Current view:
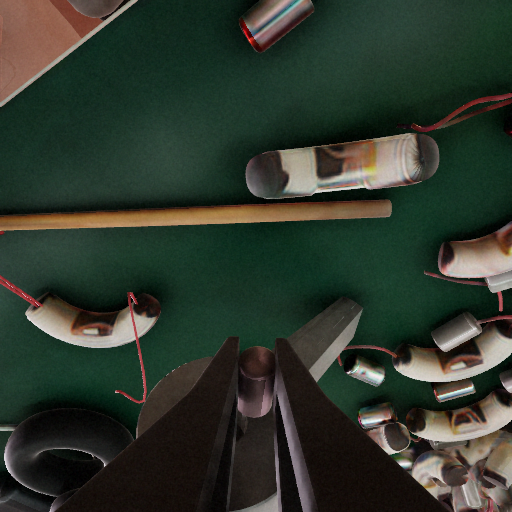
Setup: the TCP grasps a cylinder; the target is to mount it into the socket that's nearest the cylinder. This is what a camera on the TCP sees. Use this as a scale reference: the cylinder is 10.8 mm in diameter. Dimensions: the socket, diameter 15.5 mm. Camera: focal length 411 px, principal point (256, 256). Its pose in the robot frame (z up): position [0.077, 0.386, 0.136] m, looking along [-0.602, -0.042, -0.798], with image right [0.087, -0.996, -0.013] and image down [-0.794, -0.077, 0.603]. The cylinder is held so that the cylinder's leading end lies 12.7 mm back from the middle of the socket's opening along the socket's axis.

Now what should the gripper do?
Shift the cylinder 8.6 mm left. Then guide it straight in.
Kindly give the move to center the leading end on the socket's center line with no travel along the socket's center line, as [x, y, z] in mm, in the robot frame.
[0.0, 8.6, -0.8]
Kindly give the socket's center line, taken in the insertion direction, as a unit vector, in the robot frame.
[-1.00, 0.00, 0.00]
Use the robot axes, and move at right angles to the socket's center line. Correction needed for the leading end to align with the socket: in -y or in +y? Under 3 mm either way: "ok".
+y
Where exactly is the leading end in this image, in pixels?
(253, 402)
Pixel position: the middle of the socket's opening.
(222, 421)
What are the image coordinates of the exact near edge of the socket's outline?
(219, 445)
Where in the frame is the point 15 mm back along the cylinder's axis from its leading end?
(257, 369)
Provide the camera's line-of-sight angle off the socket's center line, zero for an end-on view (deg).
30.8 deg
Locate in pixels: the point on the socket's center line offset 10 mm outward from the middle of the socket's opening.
(224, 403)
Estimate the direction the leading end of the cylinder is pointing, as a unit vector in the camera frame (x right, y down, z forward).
[-0.08, 0.81, 0.58]
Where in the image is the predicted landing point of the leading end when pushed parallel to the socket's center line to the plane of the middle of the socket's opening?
(250, 425)
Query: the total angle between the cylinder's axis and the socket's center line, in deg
1.6 deg
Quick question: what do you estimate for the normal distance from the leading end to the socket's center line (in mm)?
8.6 mm
